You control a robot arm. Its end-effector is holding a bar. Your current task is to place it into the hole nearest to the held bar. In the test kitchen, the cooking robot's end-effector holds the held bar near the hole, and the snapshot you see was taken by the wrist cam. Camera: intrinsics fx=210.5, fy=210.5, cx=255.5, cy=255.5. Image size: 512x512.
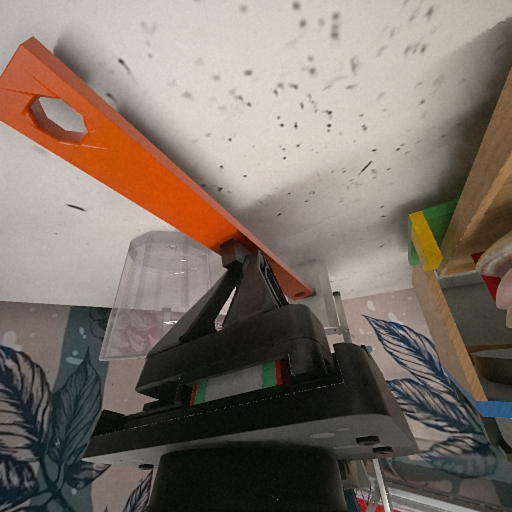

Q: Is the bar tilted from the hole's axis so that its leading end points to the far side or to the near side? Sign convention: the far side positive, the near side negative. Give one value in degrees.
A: 5.9

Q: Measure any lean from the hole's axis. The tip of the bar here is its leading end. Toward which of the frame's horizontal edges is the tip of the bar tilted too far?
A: Toward the bottom edge

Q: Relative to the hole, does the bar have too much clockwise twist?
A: No.

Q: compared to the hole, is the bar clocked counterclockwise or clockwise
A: counterclockwise

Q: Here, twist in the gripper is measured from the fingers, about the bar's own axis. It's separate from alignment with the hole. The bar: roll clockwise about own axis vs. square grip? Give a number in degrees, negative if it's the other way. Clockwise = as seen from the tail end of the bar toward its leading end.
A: -0.6

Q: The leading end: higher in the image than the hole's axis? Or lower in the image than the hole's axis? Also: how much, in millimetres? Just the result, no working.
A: 1 mm lower
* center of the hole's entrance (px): x=305, y=293
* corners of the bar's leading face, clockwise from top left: x=292, y=294, x=311, y=287, x=313, y=293, x=294, y=301
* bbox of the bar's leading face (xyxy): [292, 287, 313, 301]
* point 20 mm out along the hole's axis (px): x=297, y=291
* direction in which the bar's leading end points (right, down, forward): [0.50, 0.39, 0.77]
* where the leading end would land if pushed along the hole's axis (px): x=306, y=295
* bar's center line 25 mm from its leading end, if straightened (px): x=291, y=291
